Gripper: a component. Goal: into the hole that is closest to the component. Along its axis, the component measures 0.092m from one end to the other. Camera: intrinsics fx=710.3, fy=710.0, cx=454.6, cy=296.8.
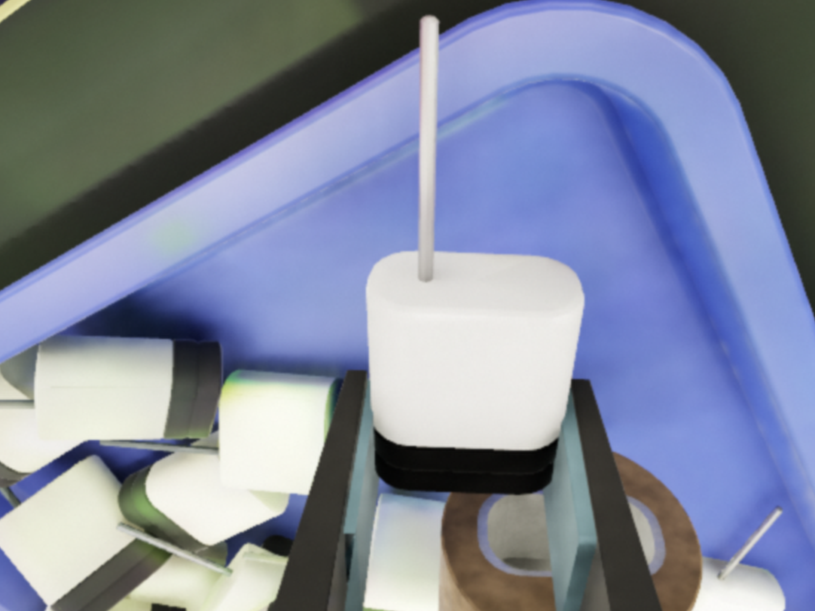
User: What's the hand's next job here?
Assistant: Move the component 26.3 mm right and 6.7 mm farther from the camera. Then slide it straight in.
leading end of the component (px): [464, 456]
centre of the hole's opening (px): [570, 531]
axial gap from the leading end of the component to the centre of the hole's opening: 27.6 mm
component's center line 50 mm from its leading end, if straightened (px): [476, 264]
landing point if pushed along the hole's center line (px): [459, 535]
